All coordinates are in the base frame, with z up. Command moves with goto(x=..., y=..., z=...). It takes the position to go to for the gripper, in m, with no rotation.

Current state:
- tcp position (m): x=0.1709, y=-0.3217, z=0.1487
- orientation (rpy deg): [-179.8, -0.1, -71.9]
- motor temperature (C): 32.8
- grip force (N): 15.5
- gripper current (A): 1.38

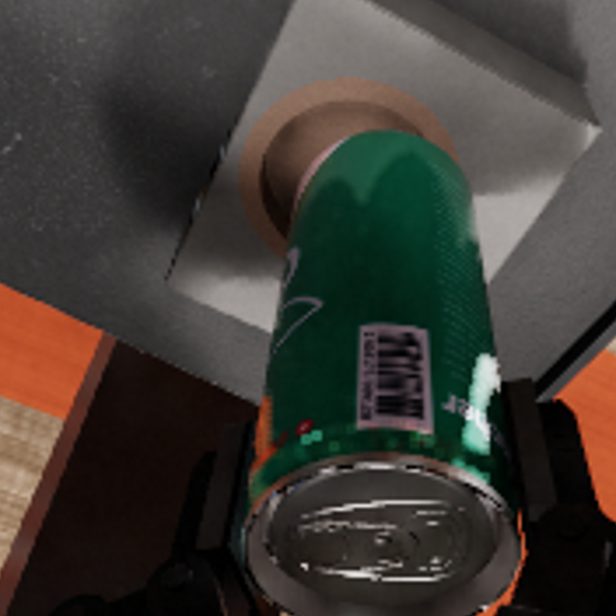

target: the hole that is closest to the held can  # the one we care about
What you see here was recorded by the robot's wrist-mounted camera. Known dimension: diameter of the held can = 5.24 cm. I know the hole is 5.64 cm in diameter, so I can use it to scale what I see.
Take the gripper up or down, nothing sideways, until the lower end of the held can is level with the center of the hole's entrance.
goto(x=0.1709, y=-0.3217, z=0.1339)
